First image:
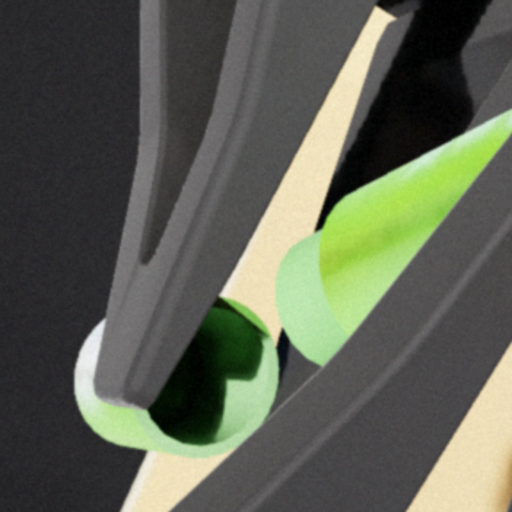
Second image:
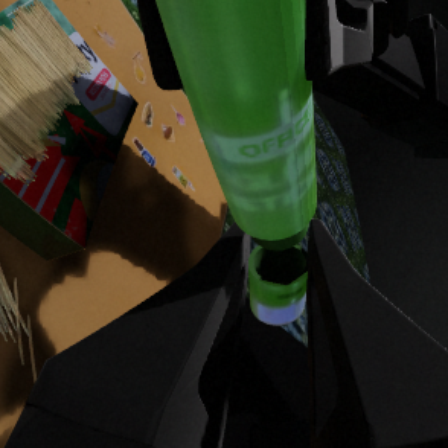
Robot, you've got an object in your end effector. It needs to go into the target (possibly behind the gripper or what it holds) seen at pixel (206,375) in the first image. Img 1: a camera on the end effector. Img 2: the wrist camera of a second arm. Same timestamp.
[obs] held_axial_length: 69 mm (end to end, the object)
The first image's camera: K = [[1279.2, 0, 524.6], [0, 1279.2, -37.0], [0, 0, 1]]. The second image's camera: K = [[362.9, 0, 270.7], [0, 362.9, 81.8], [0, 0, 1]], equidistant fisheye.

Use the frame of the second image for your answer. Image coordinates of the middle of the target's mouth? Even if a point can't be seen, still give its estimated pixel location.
(279, 261)

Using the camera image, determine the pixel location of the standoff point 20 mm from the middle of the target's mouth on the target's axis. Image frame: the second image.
(281, 215)

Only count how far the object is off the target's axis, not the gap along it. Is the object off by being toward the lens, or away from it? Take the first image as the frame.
Away from the lens, 4.2 mm.

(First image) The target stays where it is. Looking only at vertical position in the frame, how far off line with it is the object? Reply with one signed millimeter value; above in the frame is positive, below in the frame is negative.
+7.8 mm

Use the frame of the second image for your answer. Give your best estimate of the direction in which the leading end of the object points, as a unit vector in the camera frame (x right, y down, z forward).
[0.11, 0.76, 0.64]

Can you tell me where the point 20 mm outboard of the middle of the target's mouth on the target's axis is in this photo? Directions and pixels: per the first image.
(271, 377)

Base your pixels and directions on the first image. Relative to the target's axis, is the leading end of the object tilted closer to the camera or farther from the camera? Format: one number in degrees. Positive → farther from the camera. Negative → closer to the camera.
-13

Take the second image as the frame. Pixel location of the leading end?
(278, 223)

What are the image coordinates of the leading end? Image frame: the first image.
(329, 301)

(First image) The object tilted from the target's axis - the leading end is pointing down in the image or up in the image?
Down

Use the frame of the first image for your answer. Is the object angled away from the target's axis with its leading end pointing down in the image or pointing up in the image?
Down

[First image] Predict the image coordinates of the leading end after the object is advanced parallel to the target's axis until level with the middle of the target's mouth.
(240, 308)

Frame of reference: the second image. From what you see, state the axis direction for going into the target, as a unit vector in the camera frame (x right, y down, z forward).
[-0.01, 0.93, 0.38]

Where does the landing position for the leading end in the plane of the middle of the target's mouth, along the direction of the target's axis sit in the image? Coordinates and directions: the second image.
(276, 284)

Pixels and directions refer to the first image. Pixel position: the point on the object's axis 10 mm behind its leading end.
(388, 274)

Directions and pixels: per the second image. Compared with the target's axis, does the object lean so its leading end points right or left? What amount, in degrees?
Right, 6 degrees

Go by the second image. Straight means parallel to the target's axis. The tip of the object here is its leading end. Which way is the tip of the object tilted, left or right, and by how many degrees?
Right, 6 degrees
